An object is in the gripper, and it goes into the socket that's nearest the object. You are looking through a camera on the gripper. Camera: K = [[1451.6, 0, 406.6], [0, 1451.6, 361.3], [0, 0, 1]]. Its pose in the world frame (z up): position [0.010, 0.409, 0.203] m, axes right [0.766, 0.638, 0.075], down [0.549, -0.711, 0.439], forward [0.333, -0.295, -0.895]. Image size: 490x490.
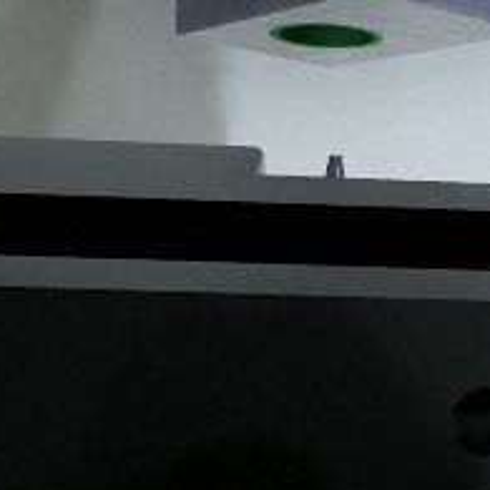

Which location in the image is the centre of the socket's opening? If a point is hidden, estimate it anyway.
[326, 36]
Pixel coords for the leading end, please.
[335, 155]
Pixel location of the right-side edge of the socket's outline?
[374, 39]
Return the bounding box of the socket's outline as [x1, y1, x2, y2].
[277, 25, 373, 46]
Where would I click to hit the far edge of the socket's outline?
[325, 46]
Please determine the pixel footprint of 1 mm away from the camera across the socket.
1.9
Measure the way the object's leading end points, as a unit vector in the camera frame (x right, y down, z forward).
[0.03, -1.00, -0.07]
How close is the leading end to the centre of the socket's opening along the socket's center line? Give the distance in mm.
14 mm
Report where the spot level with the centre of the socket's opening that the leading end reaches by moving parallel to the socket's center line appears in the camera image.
[340, 33]
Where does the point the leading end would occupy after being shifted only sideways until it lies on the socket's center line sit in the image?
[321, 157]
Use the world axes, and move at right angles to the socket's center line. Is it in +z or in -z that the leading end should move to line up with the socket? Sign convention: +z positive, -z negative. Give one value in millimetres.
-2
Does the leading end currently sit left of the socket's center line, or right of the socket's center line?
right
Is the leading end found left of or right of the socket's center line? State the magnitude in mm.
right, 2 mm
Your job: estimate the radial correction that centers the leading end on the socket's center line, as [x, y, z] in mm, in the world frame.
[-0.8, -1.6, -1.8]
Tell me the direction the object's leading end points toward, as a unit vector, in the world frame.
[-0.54, 0.75, -0.38]
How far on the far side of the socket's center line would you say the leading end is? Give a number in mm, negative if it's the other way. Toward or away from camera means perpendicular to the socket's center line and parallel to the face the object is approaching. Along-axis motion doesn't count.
-2
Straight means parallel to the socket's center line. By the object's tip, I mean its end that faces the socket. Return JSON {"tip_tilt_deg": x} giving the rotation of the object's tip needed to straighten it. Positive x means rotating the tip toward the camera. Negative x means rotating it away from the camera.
{"tip_tilt_deg": -4}
